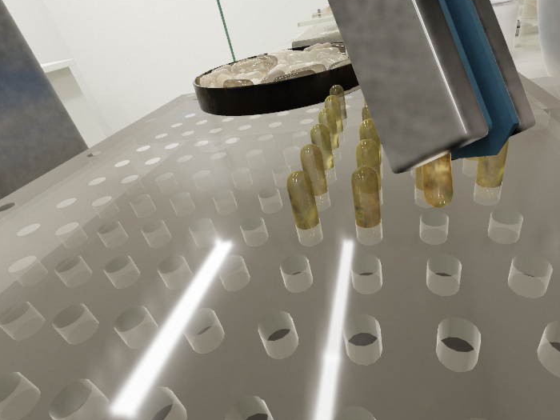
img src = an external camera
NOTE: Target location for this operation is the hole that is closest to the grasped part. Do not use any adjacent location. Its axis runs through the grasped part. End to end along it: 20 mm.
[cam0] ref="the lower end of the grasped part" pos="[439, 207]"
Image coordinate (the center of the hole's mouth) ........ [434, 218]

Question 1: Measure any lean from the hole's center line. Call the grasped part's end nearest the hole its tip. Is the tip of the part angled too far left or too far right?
Too far right
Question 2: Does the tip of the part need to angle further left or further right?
Further left
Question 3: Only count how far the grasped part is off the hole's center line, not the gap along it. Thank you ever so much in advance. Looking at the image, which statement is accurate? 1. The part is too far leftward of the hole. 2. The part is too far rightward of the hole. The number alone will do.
2
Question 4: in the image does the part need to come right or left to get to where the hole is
left
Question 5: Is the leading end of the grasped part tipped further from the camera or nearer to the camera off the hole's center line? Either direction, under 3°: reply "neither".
Nearer
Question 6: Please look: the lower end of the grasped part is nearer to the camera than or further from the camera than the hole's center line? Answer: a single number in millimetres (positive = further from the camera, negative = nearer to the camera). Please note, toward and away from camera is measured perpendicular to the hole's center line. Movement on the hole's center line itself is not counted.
-1.4
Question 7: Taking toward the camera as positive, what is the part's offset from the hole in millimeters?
1.4 mm
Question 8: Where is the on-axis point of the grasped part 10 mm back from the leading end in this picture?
[436, 163]
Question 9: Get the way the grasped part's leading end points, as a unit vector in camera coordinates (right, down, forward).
[0.14, 0.98, 0.17]
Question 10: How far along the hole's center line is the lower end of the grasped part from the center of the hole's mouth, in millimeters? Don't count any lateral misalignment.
3.9 mm
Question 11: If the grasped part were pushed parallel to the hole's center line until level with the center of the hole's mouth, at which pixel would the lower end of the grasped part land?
[438, 221]
